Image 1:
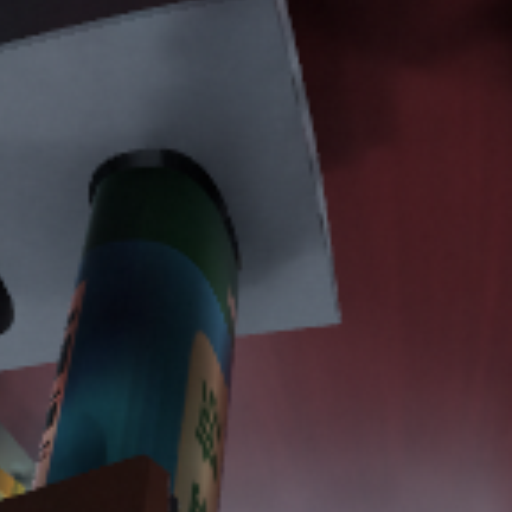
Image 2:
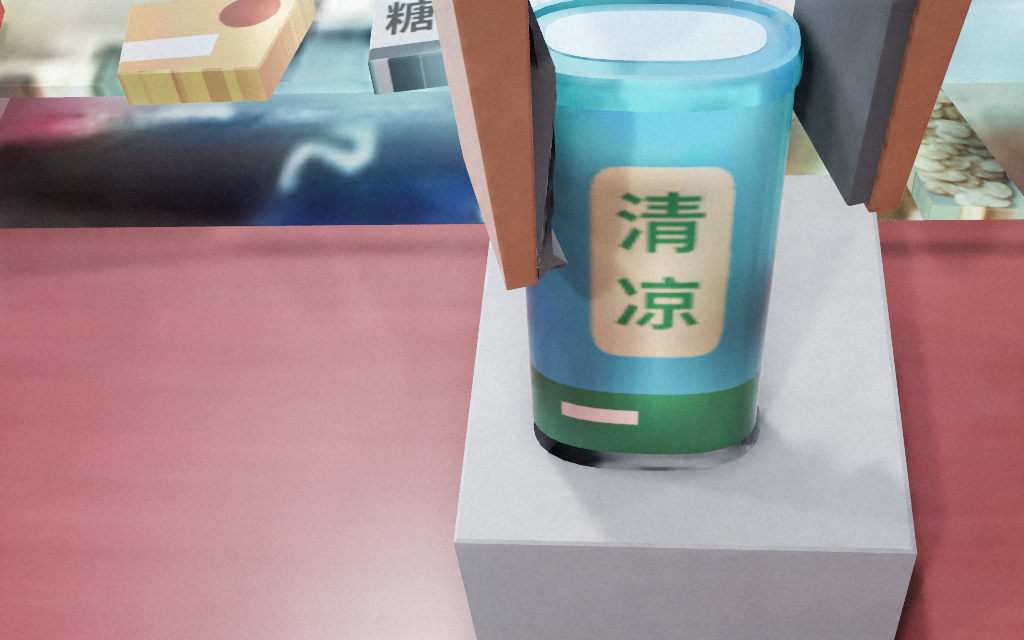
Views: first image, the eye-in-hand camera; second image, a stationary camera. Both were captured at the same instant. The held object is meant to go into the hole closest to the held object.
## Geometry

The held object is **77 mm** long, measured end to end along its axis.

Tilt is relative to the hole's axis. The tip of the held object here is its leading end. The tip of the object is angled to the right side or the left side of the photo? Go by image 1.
It is angled to the right side.
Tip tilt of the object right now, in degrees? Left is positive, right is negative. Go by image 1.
-6°
